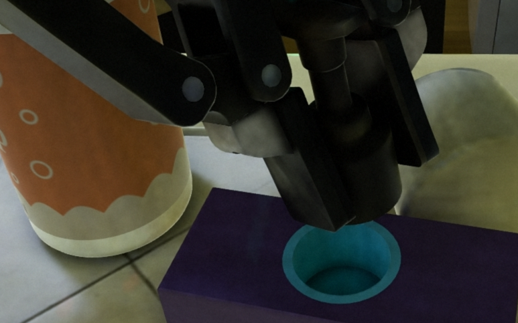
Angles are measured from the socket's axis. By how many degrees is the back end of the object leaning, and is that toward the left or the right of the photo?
6°, toward the left.

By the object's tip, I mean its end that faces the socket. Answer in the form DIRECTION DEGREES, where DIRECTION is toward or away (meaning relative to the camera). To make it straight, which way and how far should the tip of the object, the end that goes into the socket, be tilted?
away 3

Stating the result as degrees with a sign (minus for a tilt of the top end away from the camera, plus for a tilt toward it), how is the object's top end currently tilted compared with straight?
-3°

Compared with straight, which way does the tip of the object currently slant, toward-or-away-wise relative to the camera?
Toward the camera

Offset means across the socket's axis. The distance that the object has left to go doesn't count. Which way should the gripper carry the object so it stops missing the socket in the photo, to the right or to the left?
It should carry it to the left.

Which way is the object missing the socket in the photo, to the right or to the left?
It's missing it to the right.

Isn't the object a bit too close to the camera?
Yes

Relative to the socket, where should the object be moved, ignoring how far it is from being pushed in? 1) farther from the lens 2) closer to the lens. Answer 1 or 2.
1
